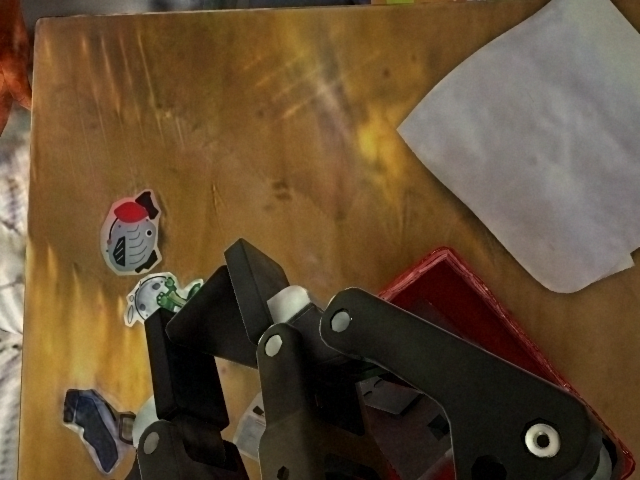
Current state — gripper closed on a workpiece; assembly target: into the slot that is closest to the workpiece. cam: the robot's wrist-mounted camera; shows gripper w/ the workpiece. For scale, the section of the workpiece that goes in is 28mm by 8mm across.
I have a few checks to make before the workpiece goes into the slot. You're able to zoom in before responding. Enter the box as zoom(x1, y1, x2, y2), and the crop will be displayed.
zoom(360, 340, 470, 450)
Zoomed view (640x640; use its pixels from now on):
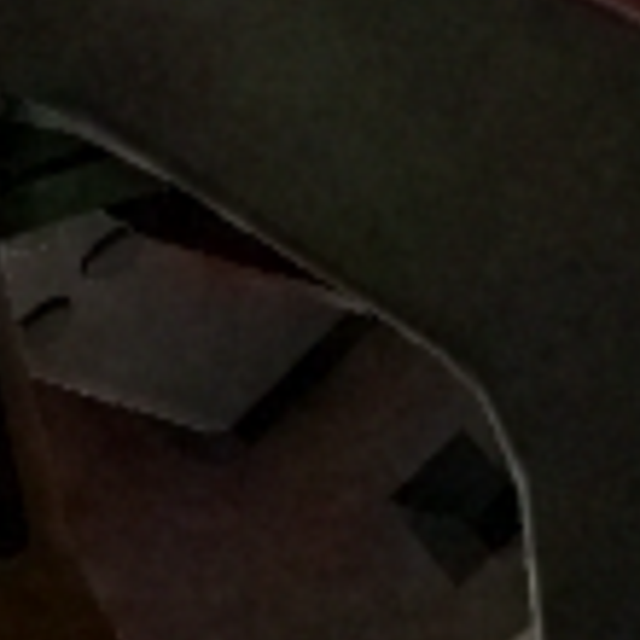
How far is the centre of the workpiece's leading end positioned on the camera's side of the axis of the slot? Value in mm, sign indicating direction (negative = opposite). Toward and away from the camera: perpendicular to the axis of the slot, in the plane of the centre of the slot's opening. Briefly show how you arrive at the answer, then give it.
Leading end at (304, 306), slot at (291, 304)
Gap along the axis ≈ 4.2 mm
Pushed straight in, it lands at (319, 312)
Its miss has a component of 29.7 px nearer to the camera
Scale that way ≈ 10.71 px/mm
Offset = 29.7 / 10.71 = 2.8 mm
Answer: 2.8
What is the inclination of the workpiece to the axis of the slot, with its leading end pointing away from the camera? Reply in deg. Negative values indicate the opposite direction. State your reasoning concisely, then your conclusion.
Leading end at (304, 306)
30 mm back along its center line: (162, 246)
If it were straight, that would be at (176, 255)
The difference has a component of 16.3 px further from the camera
At about 11.54 px/mm, that's 16.3 / 11.54 = 1.4 mm
Its back end leans asin(1.4 / 30) = 3° that way, so its leading end points nearer to the camera
Answer: -3
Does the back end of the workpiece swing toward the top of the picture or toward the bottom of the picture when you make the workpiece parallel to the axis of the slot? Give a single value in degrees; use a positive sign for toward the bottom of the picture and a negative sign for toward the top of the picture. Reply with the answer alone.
0
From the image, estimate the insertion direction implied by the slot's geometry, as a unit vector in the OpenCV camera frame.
[0.48, 0.36, 0.80]
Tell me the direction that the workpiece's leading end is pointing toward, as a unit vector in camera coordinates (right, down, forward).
[0.51, 0.38, 0.77]
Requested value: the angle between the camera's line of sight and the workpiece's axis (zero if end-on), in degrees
24°
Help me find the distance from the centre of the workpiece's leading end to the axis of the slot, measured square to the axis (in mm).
2.8 mm
